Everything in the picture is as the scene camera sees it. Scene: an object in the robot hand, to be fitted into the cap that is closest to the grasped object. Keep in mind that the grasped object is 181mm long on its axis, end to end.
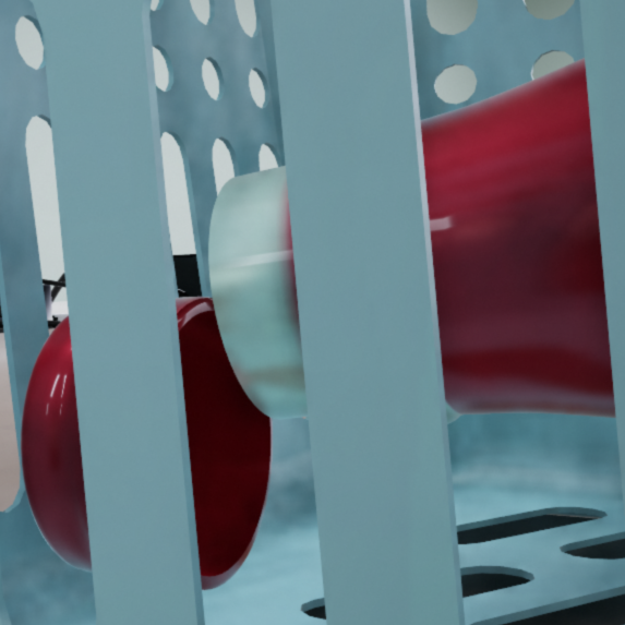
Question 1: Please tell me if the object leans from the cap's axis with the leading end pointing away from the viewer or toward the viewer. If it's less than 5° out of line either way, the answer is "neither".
neither
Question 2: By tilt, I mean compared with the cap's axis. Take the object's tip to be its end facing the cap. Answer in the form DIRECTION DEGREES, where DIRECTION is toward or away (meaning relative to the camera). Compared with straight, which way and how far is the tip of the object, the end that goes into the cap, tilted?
toward 2.2
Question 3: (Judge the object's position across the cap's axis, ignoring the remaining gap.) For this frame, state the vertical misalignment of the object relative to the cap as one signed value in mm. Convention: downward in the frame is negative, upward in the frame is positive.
+17 mm
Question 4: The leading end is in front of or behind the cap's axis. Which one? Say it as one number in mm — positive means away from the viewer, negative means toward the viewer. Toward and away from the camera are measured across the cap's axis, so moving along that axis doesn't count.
+7
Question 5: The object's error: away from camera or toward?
Away from the camera.
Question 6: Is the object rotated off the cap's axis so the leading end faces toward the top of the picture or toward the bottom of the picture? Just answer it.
down
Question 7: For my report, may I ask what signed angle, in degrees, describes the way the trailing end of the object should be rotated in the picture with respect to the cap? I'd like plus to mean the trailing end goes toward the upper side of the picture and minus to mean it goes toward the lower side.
-7.3°
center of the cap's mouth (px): (215, 441)
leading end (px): (263, 295)
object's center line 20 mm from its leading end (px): (436, 267)
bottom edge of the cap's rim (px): (216, 576)
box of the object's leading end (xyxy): [208, 176, 310, 418]
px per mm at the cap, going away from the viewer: 4.1
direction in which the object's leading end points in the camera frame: [-0.82, 0.19, 0.54]
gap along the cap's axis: 3 mm
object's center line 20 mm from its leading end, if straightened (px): (436, 290)
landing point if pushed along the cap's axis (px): (239, 296)
